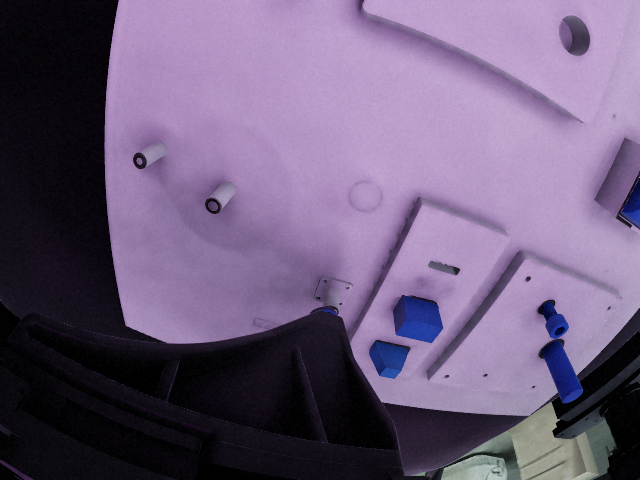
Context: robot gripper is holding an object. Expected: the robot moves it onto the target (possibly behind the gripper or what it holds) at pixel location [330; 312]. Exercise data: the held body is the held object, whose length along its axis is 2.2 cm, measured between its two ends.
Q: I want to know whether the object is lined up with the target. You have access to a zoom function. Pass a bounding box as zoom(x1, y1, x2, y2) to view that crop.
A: zoom(270, 260, 370, 360)
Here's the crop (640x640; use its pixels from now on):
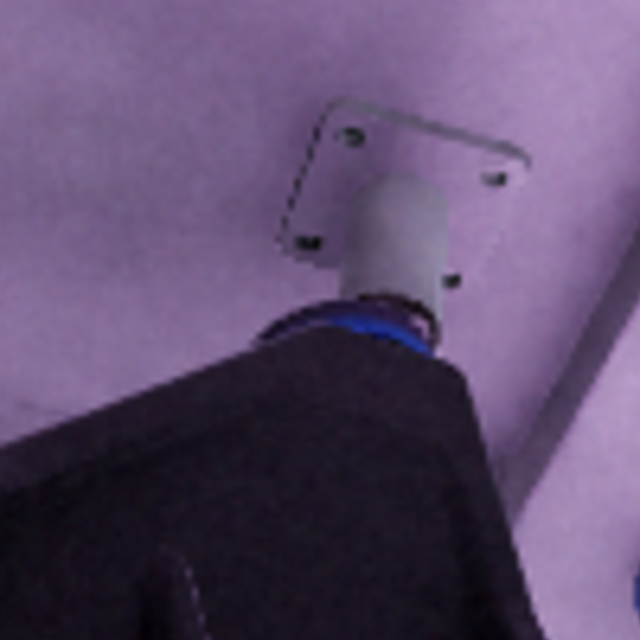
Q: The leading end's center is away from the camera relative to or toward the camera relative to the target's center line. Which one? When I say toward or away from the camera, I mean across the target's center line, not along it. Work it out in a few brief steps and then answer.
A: Leading end at (338, 364), target at (386, 335)
Gap along the axis ≈ 6.7 mm
Pushed straight on, it lands at (346, 303)
Its miss has a component of 26.6 px toward the camera
Scale that way ≈ 9.1 px/mm
Offset = 26.6 / 9.1 = 2.9 mm
So: Toward
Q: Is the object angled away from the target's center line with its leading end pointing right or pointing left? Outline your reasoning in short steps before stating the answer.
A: Leading end at (338, 364)
10 mm back along its center line: (350, 463)
If it were straight, that would be at (325, 463)
The difference has a component of 24.7 px right
At about 14.02 px/mm, that's 24.7 / 14.02 = 1.8 mm
Its tail end leans asin(1.8 / 10) = 10° that way, so its leading end points left
So: Left
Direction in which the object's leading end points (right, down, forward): [-0.08, -0.52, 0.85]
